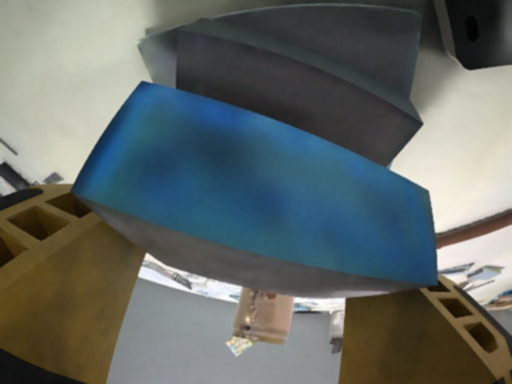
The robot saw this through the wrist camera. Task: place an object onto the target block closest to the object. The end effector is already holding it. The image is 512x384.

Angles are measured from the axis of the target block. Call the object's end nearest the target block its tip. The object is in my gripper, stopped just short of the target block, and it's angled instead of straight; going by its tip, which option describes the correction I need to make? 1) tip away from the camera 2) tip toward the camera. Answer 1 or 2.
1
